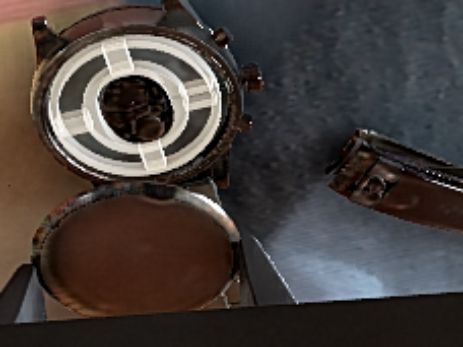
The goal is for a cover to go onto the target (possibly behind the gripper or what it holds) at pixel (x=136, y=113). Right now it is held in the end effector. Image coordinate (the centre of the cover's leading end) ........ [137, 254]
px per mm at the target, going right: 4.8
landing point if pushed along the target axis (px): [135, 151]
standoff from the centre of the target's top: 30 mm

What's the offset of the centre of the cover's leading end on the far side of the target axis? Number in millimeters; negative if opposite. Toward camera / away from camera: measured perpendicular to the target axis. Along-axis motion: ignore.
10

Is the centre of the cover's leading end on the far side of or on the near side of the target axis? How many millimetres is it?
10 mm to the far side
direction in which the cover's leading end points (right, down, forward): [-0.07, -0.61, 0.79]

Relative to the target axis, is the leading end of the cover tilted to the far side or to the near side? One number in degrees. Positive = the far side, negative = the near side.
-1
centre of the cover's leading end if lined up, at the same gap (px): [138, 214]
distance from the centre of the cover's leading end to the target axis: 10 mm
